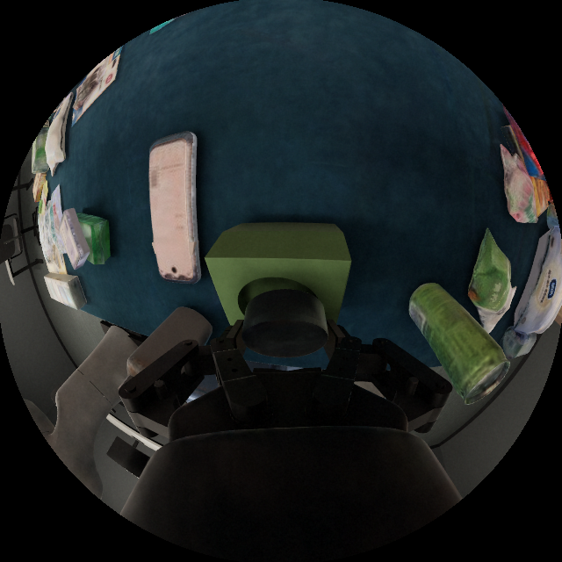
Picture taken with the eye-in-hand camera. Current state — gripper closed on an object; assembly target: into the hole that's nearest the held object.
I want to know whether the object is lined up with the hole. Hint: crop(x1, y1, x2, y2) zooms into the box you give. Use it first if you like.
crop(220, 250, 390, 420)
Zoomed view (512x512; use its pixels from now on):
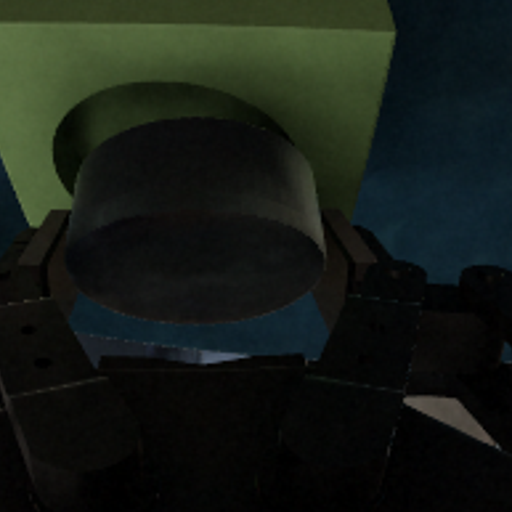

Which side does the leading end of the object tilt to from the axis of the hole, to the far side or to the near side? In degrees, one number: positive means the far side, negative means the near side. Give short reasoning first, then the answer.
Leading end at [195, 194]
20 mm back along its center line: [196, 263]
If it were straight, that would be at [186, 260]
The difference has a component of 2.6 px to the far side
At about 2.17 px/mm, that's 2.6 / 2.17 = 1.2 mm
Its tail end leans asin(1.2 / 20) = 3° that way, so its leading end points to the near side
Answer: -3

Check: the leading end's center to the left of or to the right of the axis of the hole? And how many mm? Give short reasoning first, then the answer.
Leading end at [195, 194], hole at [175, 176]
Gap along the axis ≈ 6.0 mm
Pushed straight in, it lands at [197, 176]
Its miss has a component of 21.7 px right
Scale that way ≈ 3.8 px/mm
Offset = 21.7 / 3.8 = 5.7 mm
Answer: 5.7 mm right

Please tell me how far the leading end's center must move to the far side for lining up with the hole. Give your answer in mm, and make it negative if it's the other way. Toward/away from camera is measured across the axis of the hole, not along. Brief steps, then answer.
Leading end at [195, 194], hole at [175, 176]
Gap along the axis ≈ 6.0 mm
Pushed straight in, it lands at [197, 176]
Its miss has a component of 3.1 px to the near side
Scale that way ≈ 2.4 px/mm
Offset = 3.1 / 2.4 = 1.3 mm
Answer: +1.3

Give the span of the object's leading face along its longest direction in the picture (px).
237

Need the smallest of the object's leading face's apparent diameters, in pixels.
134

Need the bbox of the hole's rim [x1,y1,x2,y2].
[52, 81, 301, 245]

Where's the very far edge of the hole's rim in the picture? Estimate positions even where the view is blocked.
[167, 244]

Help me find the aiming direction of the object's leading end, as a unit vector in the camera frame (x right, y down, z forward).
[0.00, -0.72, 0.69]

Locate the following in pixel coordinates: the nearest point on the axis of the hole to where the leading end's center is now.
[172, 194]
